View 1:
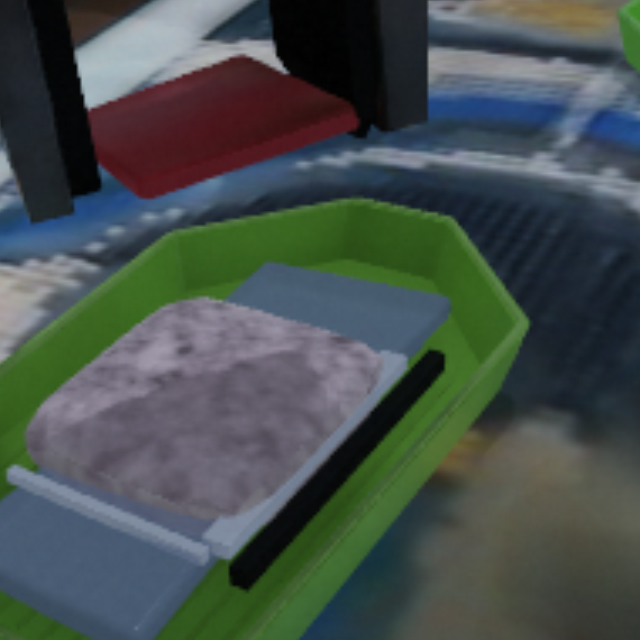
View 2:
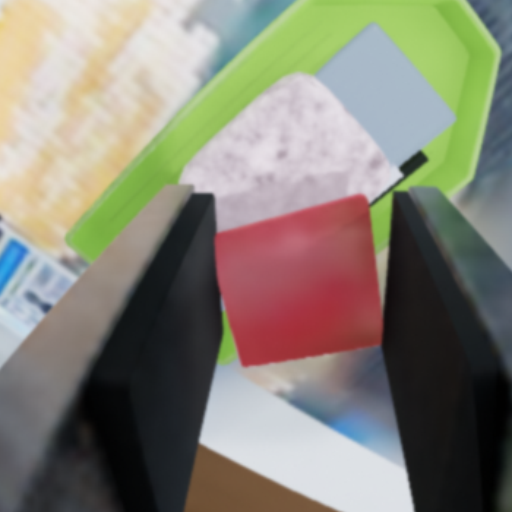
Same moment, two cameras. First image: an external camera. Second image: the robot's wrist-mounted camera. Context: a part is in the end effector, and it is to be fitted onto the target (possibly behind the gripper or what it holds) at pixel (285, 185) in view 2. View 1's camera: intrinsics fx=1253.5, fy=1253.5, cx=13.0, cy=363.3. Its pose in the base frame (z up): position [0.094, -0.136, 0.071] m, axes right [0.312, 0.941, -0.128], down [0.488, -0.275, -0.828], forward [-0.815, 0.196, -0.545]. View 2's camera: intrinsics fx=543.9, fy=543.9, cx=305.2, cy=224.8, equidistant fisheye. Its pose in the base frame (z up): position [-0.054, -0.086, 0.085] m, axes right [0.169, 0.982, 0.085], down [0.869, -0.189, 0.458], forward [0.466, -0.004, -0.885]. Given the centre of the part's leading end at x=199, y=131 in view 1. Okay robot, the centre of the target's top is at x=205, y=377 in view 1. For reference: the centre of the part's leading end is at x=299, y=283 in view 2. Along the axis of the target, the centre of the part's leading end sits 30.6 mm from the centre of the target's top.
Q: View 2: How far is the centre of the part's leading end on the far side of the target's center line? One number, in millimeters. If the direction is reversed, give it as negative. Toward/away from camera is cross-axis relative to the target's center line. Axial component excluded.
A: 2.2

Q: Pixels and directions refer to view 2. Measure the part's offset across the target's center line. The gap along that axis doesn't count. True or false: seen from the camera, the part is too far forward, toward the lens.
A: False

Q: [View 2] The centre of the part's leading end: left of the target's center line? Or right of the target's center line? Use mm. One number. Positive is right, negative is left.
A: 0.0

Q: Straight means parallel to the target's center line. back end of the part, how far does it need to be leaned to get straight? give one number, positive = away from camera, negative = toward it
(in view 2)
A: +5°

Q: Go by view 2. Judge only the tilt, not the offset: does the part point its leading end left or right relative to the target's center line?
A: Right

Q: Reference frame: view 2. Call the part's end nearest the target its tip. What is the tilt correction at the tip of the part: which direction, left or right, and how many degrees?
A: Left, 4°
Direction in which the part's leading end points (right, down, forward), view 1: [0.21, 0.85, 0.48]
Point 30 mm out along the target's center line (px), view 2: x=297, y=268
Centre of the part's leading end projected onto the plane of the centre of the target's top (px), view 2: x=287, y=195
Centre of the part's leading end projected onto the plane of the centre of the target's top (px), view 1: x=212, y=387

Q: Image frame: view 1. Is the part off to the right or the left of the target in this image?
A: The right

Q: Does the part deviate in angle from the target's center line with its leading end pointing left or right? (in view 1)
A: Right

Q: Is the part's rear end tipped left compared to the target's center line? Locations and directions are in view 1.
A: Yes
